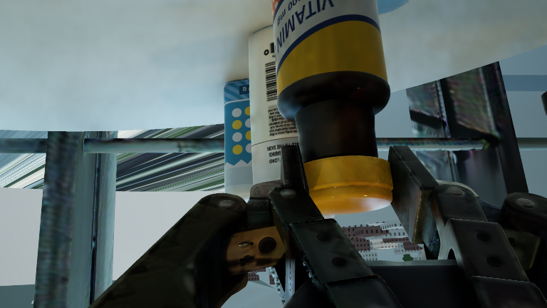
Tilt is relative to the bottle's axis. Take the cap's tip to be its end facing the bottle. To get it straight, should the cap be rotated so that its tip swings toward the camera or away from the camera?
Toward the camera
